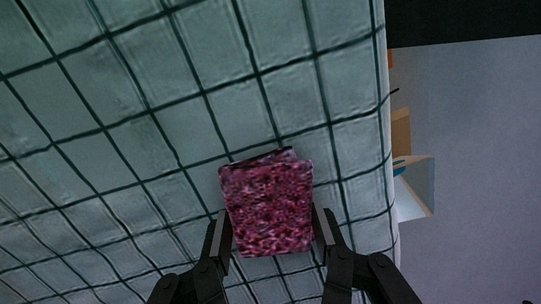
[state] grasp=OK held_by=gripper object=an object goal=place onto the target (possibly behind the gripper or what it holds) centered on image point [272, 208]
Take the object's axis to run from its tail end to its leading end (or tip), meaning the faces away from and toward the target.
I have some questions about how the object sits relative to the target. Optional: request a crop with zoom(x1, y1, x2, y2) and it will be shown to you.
zoom(140, 60, 380, 300)
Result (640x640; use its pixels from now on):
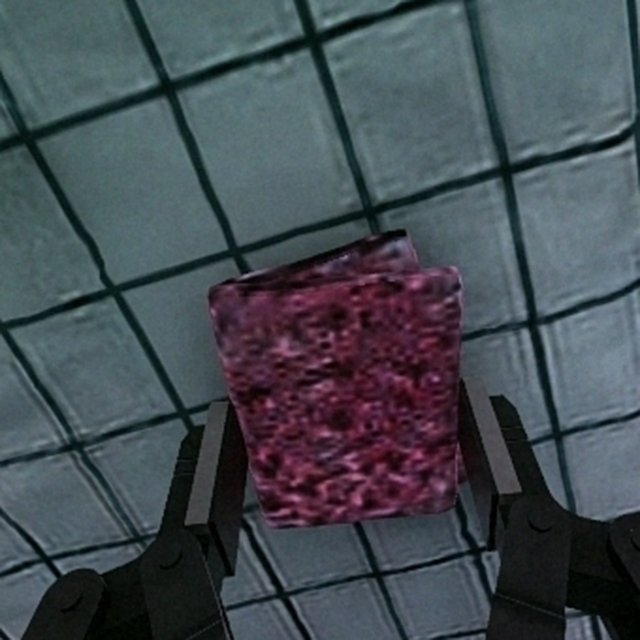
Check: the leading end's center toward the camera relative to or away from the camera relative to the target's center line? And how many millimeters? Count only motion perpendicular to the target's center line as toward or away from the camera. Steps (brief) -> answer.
Leading end at [349, 408], target at [354, 397]
Gap along the axis ≈ 12.3 mm
Pushed straight on, it lands at [348, 381]
Its miss has a component of 16.4 px toward the camera
Scale that way ≈ 2.65 px/mm
Offset = 16.4 / 2.65 = 6.2 mm
=> 6.2 mm toward
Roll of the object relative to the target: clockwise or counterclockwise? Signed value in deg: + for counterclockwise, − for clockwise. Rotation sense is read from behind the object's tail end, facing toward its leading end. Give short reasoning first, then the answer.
Across its leading end, its midline runs from [241, 419] to [457, 398]
Matched to the target, that would run from [247, 434] to [455, 381]
So it's rolled about 12° clockwise
=> -12
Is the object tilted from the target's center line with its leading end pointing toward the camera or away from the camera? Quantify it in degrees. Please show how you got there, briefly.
If it were straight, the object would be seen about 40° from end-on
It's seen about 48° from end-on
Its tail end leans 48 - 40 = 8° away from the camera, so its leading end points toward the camera
=> 8 degrees toward
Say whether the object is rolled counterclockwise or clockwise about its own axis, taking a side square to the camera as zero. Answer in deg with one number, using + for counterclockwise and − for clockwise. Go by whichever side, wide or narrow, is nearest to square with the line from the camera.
2
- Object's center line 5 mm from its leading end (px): [350, 422]
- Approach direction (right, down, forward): [-0.02, -0.40, 0.92]
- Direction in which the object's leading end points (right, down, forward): [-0.05, -0.52, 0.85]
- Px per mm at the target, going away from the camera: 2.6
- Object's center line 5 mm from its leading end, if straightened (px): [349, 420]
